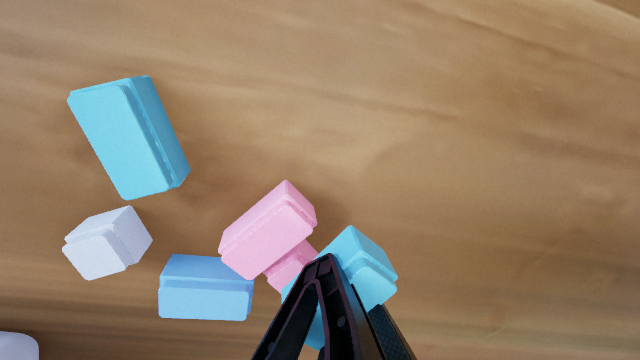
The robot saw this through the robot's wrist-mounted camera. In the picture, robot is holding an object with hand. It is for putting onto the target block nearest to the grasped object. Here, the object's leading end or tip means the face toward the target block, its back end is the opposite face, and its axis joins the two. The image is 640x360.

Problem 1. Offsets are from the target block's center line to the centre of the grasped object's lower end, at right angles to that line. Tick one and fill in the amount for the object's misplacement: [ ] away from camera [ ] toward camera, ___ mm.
Away from camera, 9 mm
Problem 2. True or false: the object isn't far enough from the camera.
False
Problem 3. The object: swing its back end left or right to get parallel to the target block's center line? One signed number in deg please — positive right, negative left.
-0.9
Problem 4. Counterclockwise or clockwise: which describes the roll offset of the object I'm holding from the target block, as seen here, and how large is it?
Counterclockwise, 6.9°.
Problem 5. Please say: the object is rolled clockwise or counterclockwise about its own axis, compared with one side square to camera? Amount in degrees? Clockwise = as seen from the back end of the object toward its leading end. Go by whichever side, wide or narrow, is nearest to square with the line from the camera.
34.0 degrees counterclockwise
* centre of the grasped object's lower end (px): (332, 270)
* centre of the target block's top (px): (267, 245)
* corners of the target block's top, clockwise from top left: (218, 259), (286, 203), (316, 231), (249, 282)
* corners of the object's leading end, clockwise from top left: (280, 290), (350, 223), (384, 250), (316, 311)
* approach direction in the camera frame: [-0.13, -0.39, 0.91]
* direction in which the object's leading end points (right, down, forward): [-0.14, -0.41, 0.90]
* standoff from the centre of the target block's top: 10 mm
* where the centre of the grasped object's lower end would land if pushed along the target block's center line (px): (328, 255)
